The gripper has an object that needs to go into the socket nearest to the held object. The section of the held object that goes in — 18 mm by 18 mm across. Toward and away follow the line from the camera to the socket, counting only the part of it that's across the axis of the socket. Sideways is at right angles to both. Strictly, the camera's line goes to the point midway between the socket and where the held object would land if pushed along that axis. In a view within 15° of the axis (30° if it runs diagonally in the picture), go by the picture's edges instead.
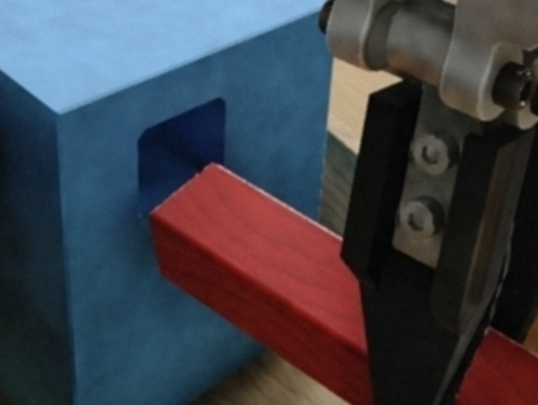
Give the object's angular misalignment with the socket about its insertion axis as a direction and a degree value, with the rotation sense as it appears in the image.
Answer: anticlockwise 11 deg
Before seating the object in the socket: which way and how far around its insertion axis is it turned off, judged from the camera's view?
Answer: counterclockwise 11°
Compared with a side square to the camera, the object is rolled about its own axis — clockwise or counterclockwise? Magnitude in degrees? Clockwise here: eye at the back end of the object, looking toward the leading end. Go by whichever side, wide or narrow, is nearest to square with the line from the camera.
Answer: 30° clockwise
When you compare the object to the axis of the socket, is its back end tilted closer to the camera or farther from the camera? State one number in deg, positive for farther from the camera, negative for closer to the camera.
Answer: 5
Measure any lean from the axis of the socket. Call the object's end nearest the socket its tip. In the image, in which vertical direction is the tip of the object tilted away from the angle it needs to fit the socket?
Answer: Down
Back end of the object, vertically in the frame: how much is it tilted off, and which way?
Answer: 4°, up
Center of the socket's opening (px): (182, 158)
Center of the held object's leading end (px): (184, 216)
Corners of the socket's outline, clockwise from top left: (137, 132), (226, 93), (223, 180), (138, 223)
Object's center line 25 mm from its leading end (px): (282, 279)
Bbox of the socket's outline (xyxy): [137, 93, 226, 223]
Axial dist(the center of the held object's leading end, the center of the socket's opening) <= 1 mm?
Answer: No
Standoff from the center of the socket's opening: 7 mm
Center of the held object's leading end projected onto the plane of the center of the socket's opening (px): (162, 199)
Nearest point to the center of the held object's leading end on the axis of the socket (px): (204, 174)
